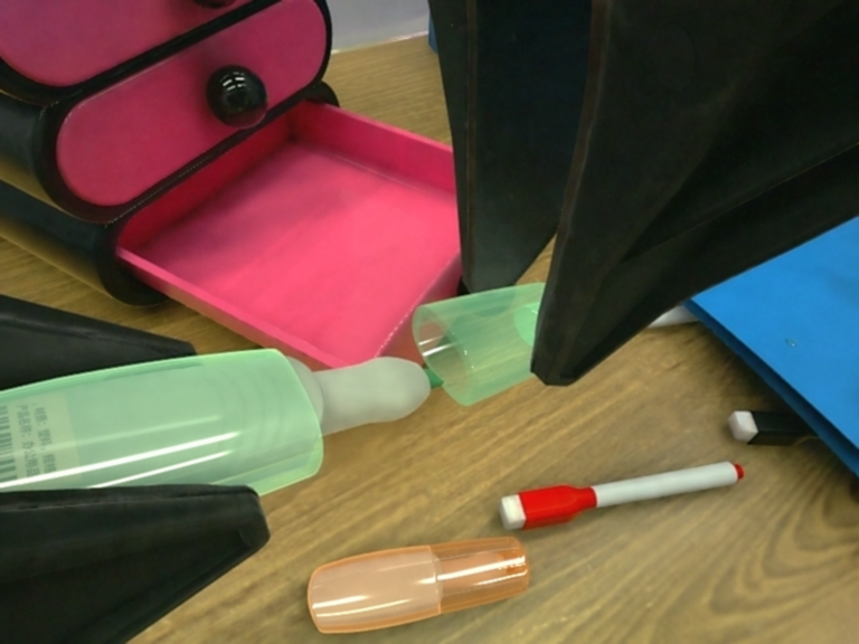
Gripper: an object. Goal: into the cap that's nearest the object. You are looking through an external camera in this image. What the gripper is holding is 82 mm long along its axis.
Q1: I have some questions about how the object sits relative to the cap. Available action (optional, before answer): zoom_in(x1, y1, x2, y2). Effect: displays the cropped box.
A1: zoom_in(280, 250, 520, 490)
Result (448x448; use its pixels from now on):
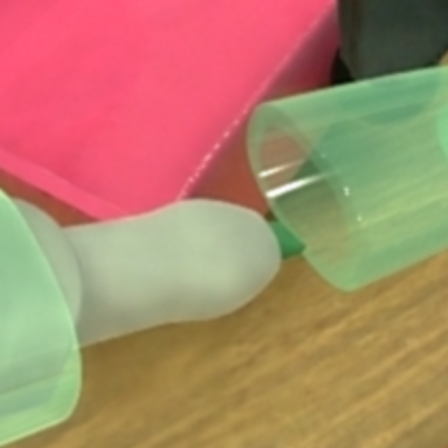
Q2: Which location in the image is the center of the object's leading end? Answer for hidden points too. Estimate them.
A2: (296, 236)
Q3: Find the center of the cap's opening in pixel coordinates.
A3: (302, 195)
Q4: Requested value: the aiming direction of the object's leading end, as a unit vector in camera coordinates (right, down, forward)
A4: [0.78, -0.11, 0.61]
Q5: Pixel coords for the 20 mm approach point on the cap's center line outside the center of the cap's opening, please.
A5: (145, 246)
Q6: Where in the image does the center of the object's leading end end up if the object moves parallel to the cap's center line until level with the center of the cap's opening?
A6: (310, 232)
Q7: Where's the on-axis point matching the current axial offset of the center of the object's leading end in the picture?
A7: (288, 199)
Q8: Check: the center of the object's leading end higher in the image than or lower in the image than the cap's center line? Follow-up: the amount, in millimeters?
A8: 4.3 mm lower
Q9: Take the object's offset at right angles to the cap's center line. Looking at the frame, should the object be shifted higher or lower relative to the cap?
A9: Higher
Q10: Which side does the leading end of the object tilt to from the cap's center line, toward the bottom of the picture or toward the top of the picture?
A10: down
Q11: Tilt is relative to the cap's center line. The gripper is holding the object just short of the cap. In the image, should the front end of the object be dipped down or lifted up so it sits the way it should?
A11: up
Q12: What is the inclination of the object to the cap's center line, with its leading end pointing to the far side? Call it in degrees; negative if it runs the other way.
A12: 9
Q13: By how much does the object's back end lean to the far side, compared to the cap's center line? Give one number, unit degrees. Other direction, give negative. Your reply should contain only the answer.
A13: -9
